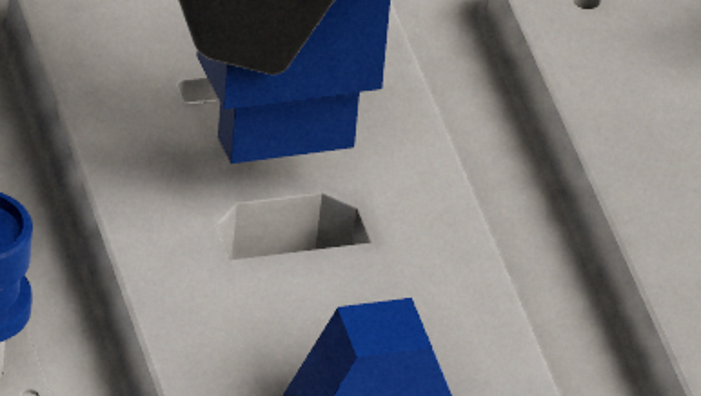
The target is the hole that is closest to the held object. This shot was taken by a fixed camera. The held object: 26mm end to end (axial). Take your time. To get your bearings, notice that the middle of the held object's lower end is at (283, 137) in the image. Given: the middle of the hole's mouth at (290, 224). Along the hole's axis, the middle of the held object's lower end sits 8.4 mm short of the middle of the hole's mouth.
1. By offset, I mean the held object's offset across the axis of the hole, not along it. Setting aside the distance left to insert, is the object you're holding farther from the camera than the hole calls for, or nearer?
Farther
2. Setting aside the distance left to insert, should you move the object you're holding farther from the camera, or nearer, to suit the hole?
Nearer
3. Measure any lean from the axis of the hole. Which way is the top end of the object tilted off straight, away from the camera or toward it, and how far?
Away from the camera, 6 degrees
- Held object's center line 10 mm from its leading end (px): (289, 74)
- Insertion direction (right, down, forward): [-0.08, 0.74, 0.67]
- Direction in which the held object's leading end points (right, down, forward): [-0.07, 0.80, 0.59]
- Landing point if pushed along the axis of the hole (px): (278, 186)
